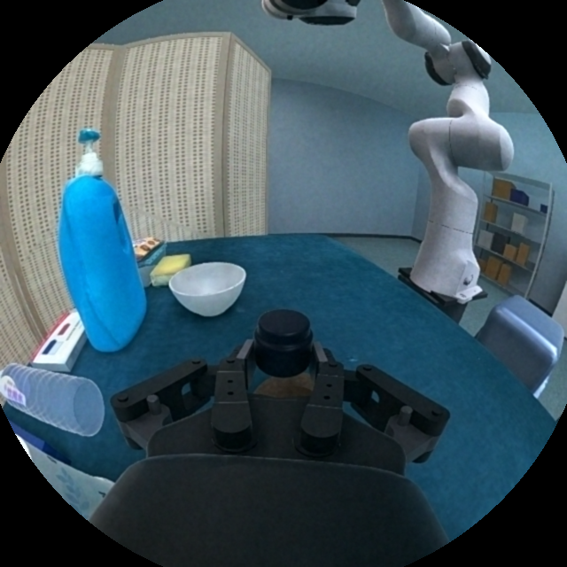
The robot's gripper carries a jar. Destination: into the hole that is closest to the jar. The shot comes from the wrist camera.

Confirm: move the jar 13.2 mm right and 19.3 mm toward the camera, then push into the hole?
Not yet. Swing the jar's top 7° toward the camera, pivoting on its bottom. Then make that move, and guide it straight in.
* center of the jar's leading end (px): [282, 360]
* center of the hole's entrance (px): [296, 406]
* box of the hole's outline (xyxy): [270, 386, 322, 429]
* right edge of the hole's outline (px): [322, 407]
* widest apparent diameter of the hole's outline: 53 px
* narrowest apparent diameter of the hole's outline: 43 px
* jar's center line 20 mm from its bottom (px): [283, 338]
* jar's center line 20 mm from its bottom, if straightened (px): [283, 340]
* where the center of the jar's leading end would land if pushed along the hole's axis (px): [281, 386]
